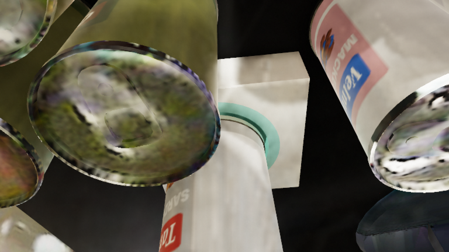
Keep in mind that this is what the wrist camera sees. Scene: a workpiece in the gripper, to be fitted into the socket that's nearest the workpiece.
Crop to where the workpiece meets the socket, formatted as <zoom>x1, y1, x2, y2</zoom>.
<zoom>90, 32, 310, 252</zoom>
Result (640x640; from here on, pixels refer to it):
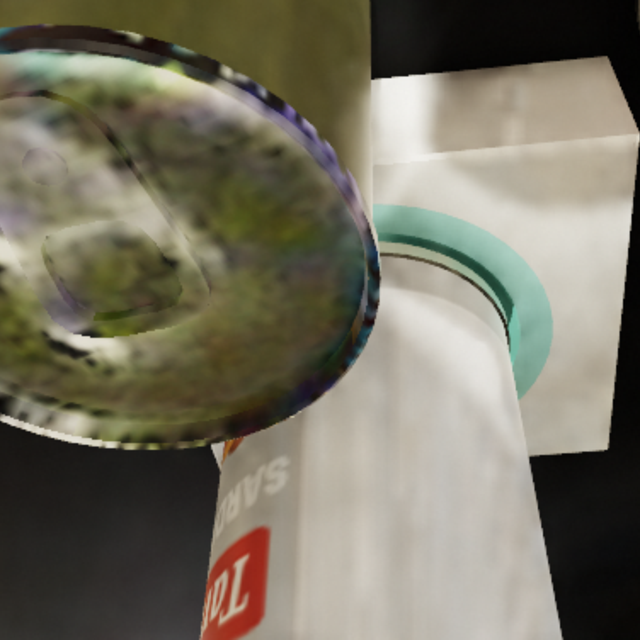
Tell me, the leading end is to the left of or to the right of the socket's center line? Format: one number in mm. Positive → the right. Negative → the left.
-0.5
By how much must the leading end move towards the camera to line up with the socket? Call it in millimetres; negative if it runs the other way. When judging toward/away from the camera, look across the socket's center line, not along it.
-5.5
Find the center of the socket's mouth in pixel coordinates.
[374, 345]
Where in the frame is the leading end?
[371, 346]
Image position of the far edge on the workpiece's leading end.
[373, 431]
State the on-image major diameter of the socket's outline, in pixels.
292
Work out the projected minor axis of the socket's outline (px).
202
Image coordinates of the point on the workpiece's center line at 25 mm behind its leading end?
[375, 450]
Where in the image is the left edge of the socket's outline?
[228, 347]
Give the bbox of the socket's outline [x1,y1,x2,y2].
[227, 233, 520, 435]
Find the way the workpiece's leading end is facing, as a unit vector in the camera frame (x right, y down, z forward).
[-0.04, -0.67, 0.74]
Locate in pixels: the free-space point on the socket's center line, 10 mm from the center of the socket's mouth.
[375, 382]
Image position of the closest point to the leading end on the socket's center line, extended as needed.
[374, 364]
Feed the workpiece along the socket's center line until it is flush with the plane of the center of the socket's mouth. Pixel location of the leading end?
[371, 326]
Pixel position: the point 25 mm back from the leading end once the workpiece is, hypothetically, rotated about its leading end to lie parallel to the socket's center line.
[373, 450]
